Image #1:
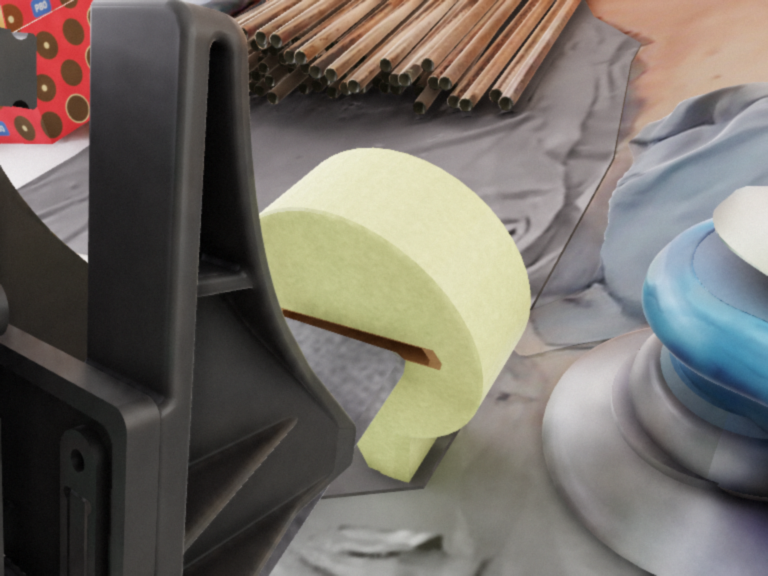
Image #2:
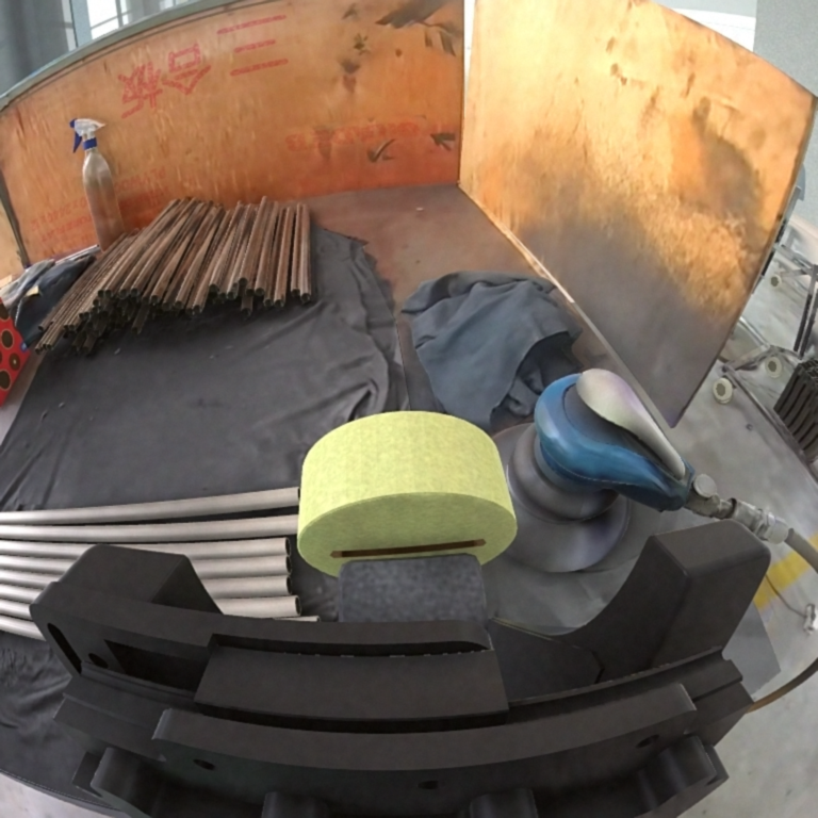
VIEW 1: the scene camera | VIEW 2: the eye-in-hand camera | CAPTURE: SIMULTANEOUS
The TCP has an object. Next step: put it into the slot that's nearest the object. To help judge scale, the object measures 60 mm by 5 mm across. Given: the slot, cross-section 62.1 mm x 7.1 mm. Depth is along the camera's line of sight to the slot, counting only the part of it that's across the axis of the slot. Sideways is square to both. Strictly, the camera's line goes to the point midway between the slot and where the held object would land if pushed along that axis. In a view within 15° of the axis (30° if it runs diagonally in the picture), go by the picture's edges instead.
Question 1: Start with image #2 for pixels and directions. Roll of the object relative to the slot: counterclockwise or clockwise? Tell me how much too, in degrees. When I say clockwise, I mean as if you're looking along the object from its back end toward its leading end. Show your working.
Across its leading end, its midline runs from [343, 559] to [473, 551]
Matched to the slot, that would run from [344, 560] to [473, 551]
So it's rolled about 1° clockwise
Answer: 1° clockwise
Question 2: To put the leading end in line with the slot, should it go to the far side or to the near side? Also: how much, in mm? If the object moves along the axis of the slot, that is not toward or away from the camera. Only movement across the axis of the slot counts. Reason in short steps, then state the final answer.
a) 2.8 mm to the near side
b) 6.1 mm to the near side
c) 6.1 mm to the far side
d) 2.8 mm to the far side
Image #2: leading end at [408, 557], slot at [408, 550]
Image #1: leading end at [333, 332], slot at [347, 334]
Let g be the gap along the axis, d the offset away from image #2's camera, and s the offset to the right in image #2
s ≈ -0.1 mm
In image #2 it looks 3.0 mm out along the axis: 0.92 g + 0.39 d = 3.0
In image #1 it looks -4.1 mm across the axis (right is positive): 0.66 d + 0.75 s = -4.1
Solving: g = 5.8 mm, d = -6.1 mm
Answer: c
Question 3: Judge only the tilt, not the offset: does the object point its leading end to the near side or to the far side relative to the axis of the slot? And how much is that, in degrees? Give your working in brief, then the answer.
If it were straight, the object would be seen about 68° from end-on
It's seen about 73° from end-on
Its back end leans 73 - 68 = 5° to the far side, so its leading end points to the near side
Answer: 5° to the near side
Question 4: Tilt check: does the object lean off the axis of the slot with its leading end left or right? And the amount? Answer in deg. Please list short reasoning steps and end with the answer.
Leading end at [408, 557]
20 mm back along its center line: [412, 602]
If it were straight, that would be at [413, 601]
The difference has a component of 0.7 px left
At about 2.49 px/mm, that's 0.7 / 2.49 = 0.3 mm
Its back end leans asin(0.3 / 20) = 1° that way, so its leading end points right
Answer: 1° right
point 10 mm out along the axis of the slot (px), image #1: [330, 354]
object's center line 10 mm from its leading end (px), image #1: [315, 354]
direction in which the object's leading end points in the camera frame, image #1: [0.51, -0.66, 0.56]
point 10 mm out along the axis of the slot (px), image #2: [410, 570]
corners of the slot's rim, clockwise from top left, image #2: [337, 551], [478, 539], [476, 546], [340, 557]
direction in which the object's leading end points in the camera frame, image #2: [-0.07, -0.79, 0.61]
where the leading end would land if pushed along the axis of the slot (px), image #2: [407, 544]
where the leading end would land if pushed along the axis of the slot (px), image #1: [343, 320]
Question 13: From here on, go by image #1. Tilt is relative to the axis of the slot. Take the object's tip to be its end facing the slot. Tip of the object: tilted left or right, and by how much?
Left by 3°
